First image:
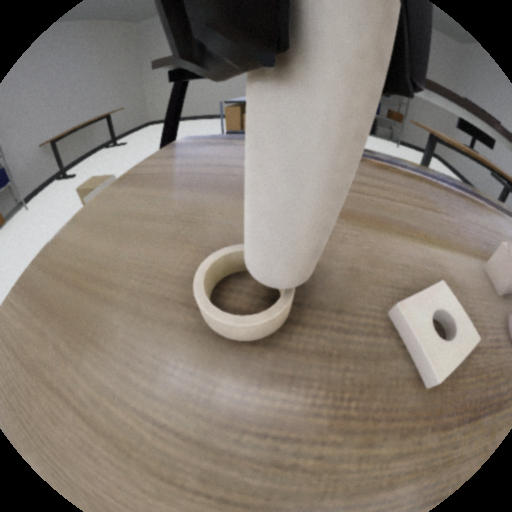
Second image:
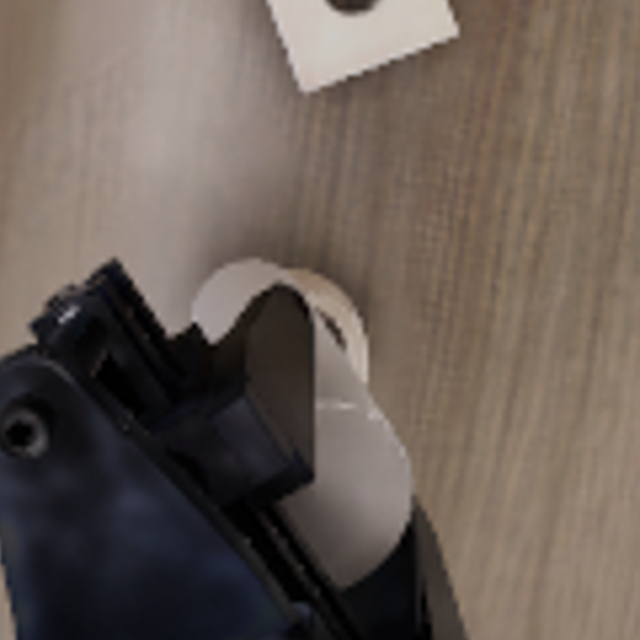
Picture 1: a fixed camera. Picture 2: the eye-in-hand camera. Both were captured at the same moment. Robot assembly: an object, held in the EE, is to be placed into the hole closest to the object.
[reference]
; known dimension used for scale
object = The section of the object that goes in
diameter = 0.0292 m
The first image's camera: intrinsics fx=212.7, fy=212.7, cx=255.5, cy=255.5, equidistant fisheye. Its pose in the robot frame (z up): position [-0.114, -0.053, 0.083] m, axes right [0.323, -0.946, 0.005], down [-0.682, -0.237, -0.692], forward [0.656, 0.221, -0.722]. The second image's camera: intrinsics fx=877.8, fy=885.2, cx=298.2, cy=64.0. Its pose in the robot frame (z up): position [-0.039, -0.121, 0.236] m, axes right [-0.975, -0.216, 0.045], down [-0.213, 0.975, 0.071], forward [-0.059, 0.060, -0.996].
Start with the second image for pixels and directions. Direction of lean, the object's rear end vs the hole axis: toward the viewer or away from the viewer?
Toward
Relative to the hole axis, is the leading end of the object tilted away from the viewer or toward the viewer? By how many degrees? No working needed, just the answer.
2.9° away
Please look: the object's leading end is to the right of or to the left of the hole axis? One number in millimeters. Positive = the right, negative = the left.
-9.5
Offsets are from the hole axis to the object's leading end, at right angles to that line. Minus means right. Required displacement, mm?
-9.5 mm
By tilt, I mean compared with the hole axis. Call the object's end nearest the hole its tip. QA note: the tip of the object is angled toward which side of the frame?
Left
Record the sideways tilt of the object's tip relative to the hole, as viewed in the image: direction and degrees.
Left, 7.2°
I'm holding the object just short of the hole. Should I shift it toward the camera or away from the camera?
I should shift it away from the camera.
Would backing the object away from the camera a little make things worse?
No
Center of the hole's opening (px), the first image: (243, 278)
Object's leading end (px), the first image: (280, 257)
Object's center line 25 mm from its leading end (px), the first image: (290, 212)
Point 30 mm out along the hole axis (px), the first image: (240, 215)
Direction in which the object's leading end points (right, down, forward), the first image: [-0.04, 0.59, 0.80]
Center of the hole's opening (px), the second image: (289, 365)
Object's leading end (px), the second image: (250, 318)
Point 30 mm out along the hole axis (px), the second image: (293, 421)
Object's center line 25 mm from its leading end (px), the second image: (262, 351)
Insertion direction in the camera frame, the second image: [-0.04, -0.07, 1.00]
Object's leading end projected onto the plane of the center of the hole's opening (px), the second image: (250, 313)
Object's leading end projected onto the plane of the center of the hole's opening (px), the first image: (279, 262)
